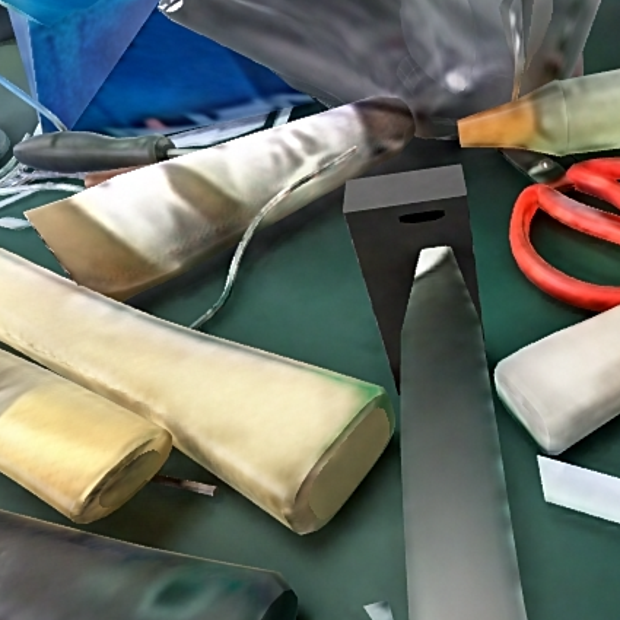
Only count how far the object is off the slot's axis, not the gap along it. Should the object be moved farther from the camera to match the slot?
No

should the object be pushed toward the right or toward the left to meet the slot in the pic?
toward the left
